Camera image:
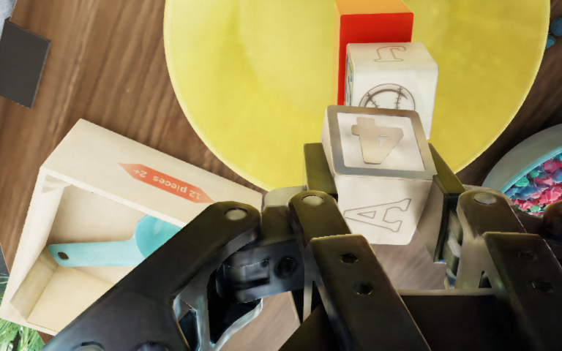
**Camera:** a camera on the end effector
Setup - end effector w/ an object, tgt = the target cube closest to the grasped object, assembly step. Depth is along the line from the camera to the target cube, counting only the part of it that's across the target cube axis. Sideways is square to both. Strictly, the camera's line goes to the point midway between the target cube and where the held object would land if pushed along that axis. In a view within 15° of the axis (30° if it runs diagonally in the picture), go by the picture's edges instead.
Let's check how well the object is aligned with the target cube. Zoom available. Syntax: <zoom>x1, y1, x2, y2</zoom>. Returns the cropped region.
<zoom>230, 30, 490, 290</zoom>
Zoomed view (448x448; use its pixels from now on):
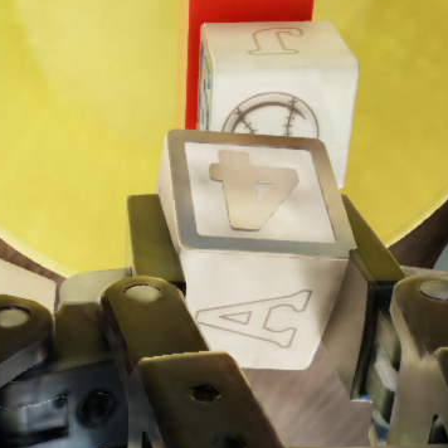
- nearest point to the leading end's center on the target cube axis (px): (301, 183)
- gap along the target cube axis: 25 mm
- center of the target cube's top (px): (280, 131)
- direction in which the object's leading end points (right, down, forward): [-0.02, -0.71, 0.70]
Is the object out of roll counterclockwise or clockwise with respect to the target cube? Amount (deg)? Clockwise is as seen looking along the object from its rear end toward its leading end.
clockwise, 6.9°
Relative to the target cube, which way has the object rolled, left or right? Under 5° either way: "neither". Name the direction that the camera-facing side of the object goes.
right
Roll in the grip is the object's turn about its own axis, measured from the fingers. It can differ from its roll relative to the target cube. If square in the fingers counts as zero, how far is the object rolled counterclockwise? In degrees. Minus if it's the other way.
-4.5
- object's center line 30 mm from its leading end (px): (251, 312)
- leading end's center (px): (228, 193)
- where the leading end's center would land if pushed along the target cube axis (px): (216, 140)
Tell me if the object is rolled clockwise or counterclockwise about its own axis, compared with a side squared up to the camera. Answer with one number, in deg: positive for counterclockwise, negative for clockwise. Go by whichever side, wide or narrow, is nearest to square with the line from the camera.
-19.8
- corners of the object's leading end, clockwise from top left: (165, 126), (324, 136), (283, 252), (142, 245)
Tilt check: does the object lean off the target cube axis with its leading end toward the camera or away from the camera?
toward
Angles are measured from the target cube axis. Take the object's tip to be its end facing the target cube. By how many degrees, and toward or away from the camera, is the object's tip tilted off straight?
14.4 degrees, toward the camera.
